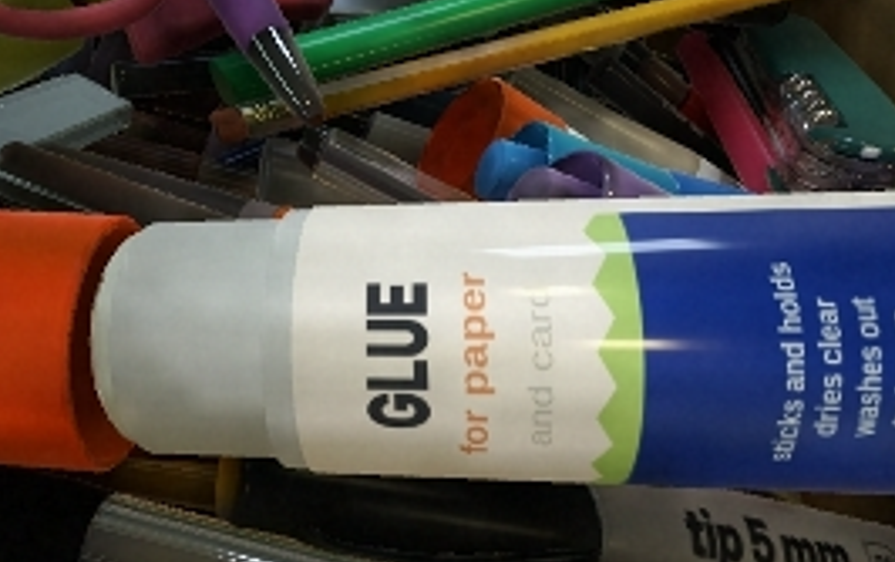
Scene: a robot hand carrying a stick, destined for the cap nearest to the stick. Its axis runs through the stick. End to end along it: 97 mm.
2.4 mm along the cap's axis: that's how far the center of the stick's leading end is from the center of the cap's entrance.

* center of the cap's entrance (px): (123, 340)
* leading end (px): (139, 335)
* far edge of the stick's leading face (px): (183, 337)
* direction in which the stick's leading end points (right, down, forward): [-0.98, 0.04, 0.19]
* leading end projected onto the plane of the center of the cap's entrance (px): (118, 335)

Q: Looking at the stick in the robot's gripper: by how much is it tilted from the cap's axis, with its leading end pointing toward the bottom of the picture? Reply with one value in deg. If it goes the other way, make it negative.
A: 3

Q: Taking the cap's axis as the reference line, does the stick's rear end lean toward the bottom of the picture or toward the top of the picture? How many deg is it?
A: up, 3 degrees

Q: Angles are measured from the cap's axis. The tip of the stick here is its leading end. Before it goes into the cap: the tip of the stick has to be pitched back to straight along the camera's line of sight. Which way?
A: Toward the lens

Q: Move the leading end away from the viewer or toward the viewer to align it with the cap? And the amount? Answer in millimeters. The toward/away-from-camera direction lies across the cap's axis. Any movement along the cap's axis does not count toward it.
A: away, 1.4 mm
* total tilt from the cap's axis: 8 degrees
